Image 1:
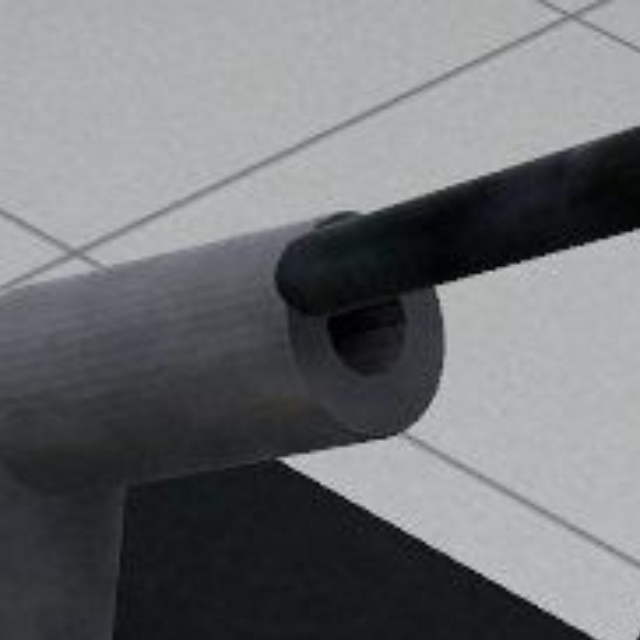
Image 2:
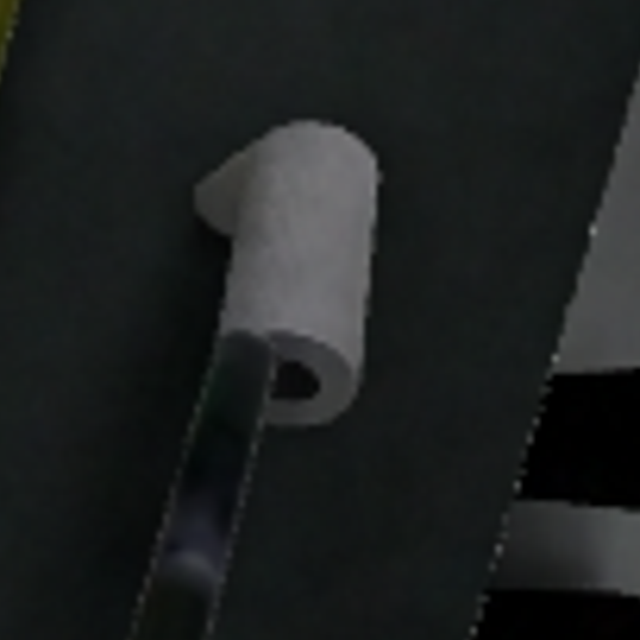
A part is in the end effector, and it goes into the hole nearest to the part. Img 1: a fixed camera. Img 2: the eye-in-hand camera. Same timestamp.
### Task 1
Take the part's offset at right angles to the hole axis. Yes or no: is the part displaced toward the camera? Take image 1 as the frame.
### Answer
Yes
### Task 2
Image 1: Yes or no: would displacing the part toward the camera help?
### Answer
No
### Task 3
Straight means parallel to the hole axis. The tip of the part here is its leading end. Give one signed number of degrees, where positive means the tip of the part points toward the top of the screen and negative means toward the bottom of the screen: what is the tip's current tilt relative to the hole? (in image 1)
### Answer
-2.7
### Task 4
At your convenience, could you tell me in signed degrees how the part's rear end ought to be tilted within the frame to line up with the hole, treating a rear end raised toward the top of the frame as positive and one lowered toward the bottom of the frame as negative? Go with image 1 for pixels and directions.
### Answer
-2.7°
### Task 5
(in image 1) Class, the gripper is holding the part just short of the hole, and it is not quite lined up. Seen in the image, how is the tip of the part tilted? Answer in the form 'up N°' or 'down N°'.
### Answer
down 2.7°
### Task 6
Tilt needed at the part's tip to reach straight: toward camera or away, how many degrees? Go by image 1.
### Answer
Toward, 6.3°
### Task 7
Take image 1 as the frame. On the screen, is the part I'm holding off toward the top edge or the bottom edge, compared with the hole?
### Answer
top
